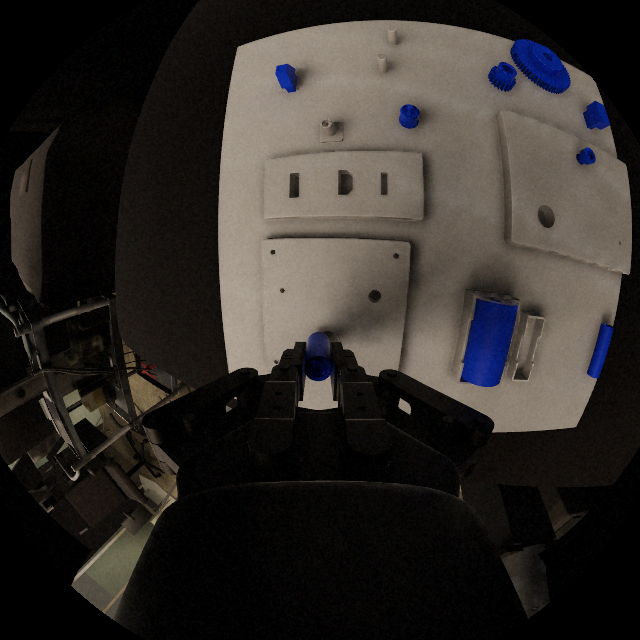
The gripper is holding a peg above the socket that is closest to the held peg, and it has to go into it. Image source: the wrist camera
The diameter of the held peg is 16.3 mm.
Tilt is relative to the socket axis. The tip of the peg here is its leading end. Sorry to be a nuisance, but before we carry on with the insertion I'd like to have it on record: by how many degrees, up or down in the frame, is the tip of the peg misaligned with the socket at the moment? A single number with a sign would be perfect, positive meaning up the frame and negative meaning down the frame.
-2°
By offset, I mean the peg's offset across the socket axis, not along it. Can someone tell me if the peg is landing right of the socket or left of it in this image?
It's landing left of it.
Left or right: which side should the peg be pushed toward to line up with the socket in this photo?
right
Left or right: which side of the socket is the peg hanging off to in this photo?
left
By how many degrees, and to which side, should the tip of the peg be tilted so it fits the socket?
15° to the right
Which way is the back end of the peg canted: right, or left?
It's canted right.
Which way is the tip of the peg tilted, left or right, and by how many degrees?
Left, 15 degrees
